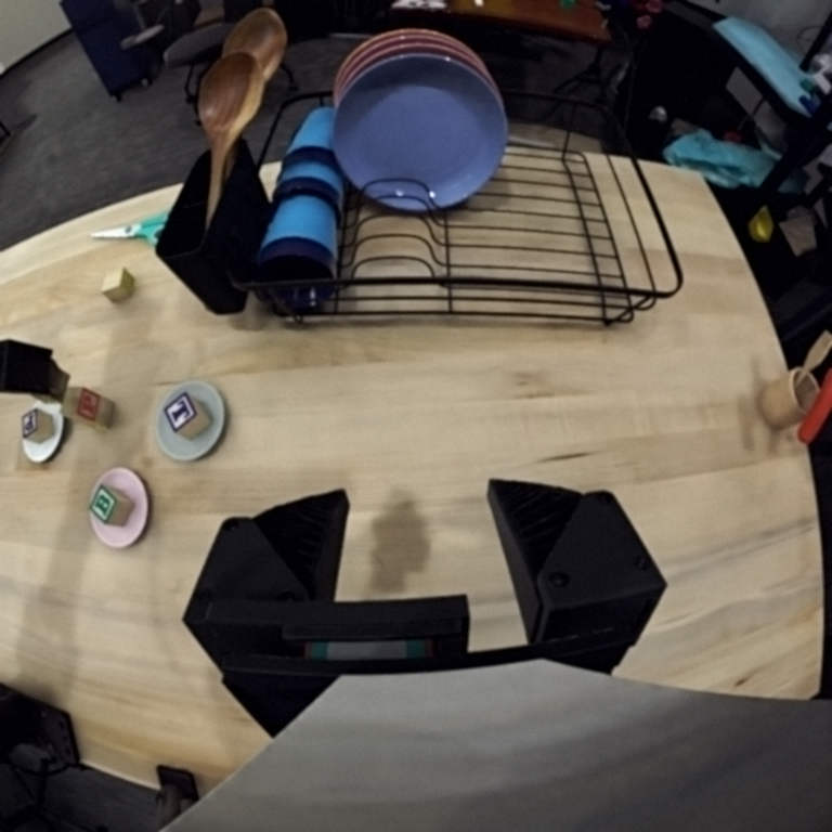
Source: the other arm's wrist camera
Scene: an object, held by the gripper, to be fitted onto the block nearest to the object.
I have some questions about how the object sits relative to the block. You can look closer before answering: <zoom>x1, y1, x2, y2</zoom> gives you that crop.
<zoom>10, 340, 120, 450</zoom>
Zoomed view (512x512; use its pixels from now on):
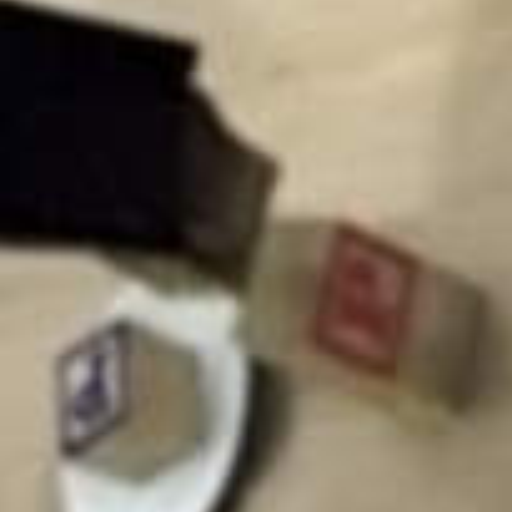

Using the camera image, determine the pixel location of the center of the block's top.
(283, 279)

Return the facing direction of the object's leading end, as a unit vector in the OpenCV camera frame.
[0.04, 0.35, 0.94]

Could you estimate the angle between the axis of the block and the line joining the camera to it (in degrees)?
50

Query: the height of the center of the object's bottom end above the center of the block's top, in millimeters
19.1

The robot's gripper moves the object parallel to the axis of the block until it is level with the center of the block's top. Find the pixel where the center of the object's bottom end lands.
(280, 262)

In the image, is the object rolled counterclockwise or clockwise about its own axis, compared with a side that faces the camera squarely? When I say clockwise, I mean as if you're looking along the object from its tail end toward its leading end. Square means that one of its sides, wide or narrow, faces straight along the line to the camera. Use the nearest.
Counterclockwise

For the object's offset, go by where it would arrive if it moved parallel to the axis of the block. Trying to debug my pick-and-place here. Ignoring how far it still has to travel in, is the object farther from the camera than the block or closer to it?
Farther

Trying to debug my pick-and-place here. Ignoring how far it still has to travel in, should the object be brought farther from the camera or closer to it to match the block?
Closer
